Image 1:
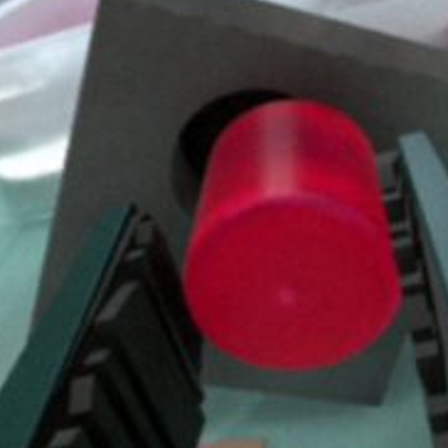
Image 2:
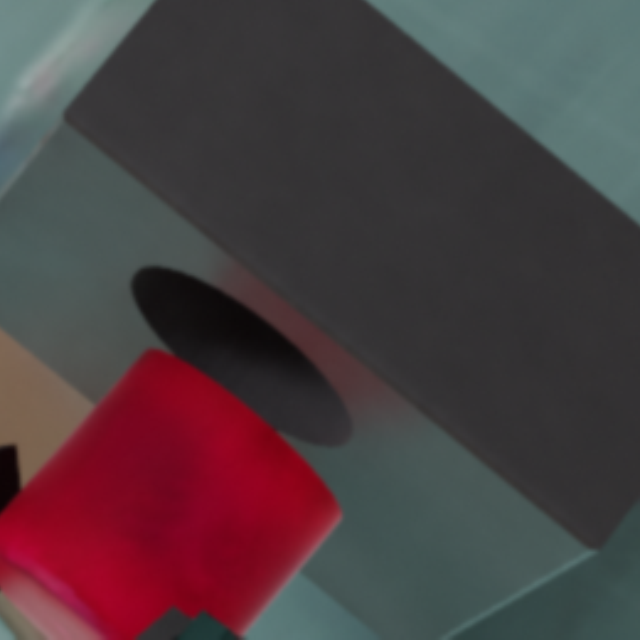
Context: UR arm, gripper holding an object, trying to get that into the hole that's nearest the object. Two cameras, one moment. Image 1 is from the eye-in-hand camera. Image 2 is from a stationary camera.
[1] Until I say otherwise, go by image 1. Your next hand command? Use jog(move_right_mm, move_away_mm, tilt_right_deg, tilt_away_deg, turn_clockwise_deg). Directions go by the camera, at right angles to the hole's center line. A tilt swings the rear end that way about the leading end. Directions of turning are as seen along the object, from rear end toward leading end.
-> jog(-6.4, 2.0, 5, -5, 0)
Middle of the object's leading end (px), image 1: [292, 173]
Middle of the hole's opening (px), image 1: [254, 167]
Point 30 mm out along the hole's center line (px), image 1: [259, 265]
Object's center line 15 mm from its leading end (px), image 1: [292, 228]
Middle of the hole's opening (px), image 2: [240, 357]
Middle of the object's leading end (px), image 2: [242, 435]
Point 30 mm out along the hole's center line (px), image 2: [78, 563]
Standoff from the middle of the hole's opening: 8.1 mm
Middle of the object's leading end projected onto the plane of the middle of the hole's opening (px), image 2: [286, 379]
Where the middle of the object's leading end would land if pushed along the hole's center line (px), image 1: [288, 153]
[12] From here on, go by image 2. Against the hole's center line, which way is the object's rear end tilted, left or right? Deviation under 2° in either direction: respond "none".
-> Left
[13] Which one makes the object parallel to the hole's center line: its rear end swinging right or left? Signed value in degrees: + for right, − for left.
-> 3
